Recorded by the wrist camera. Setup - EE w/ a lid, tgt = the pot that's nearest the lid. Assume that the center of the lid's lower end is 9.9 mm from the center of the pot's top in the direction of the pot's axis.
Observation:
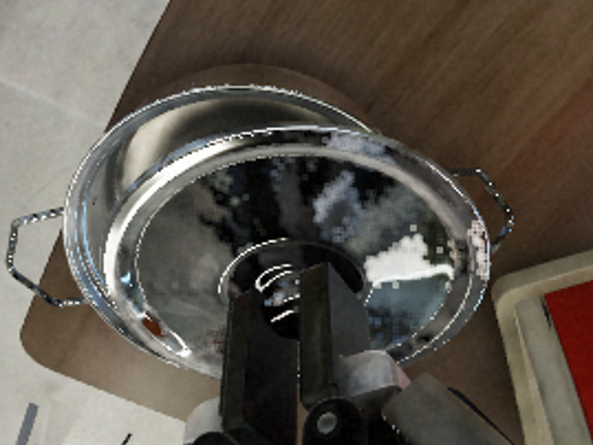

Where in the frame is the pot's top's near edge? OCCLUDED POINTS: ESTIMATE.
[249, 83]
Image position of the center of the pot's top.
[244, 257]
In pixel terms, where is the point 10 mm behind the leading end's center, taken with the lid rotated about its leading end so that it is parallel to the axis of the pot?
[294, 307]
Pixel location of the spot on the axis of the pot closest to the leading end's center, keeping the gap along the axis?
[241, 281]
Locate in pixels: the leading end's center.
[295, 280]
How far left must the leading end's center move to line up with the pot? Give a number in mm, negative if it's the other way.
13.5
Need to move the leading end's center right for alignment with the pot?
no
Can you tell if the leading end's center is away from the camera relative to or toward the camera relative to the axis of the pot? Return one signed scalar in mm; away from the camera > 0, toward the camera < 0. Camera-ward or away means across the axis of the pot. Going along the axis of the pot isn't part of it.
-1.5
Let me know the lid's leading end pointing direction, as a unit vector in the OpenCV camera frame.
[0.03, -0.79, 0.61]
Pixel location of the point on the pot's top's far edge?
[241, 379]
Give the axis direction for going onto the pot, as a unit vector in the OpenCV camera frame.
[0.04, -0.70, 0.71]
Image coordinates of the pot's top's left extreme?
[63, 248]
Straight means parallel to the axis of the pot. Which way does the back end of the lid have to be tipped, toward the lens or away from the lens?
Toward the lens
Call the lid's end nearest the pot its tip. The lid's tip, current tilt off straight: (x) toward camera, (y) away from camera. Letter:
x
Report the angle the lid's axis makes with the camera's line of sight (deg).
49°
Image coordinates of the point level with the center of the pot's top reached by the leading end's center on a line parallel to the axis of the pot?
[295, 256]
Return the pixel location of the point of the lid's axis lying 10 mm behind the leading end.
[295, 311]
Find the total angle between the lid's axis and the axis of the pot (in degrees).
8°
